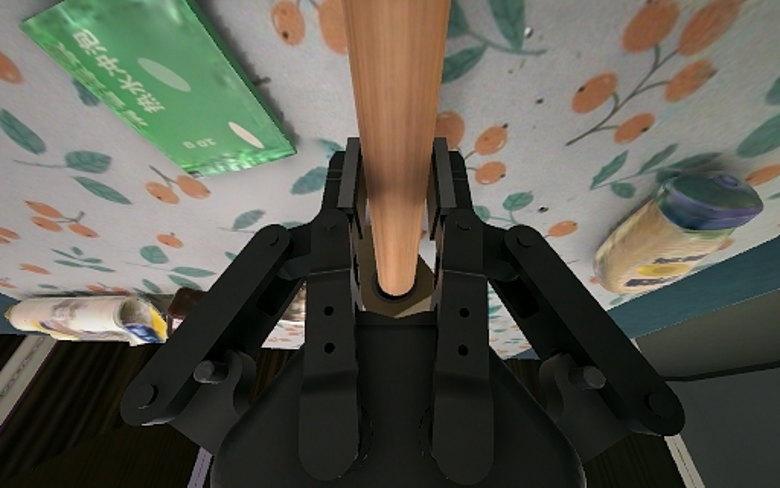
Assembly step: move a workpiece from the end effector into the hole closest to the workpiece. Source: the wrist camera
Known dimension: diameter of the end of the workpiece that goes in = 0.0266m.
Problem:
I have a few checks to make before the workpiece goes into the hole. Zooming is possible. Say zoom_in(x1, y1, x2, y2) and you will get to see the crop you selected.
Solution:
zoom_in(330, 180, 490, 340)
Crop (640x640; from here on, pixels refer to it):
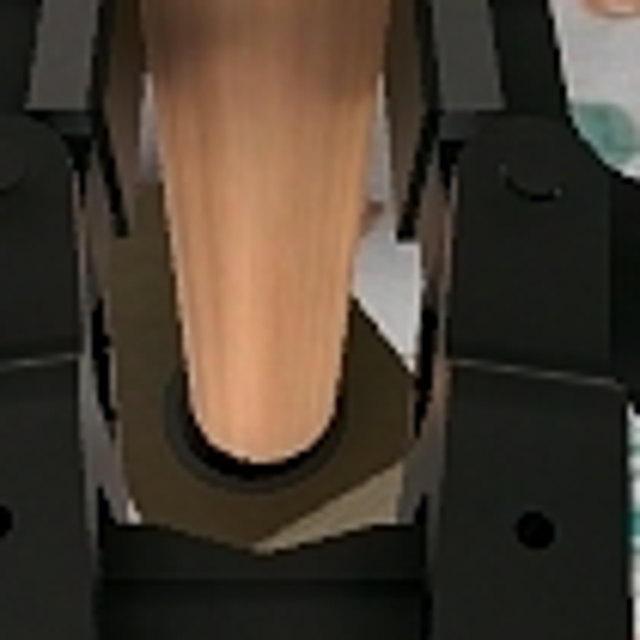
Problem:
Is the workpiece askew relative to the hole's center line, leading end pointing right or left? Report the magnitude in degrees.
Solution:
2 degrees left
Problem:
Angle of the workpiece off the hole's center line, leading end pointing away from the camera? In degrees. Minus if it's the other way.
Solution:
2
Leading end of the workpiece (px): (263, 396)
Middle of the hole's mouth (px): (254, 406)
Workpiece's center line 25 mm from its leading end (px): (262, 330)
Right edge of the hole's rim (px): (332, 400)
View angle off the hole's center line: 27 degrees
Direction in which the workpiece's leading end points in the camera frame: [0.02, 0.54, 0.84]
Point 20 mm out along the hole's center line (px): (249, 354)
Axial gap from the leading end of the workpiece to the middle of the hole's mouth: 4.0 mm
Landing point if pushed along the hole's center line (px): (263, 405)
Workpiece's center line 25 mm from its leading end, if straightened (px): (257, 326)
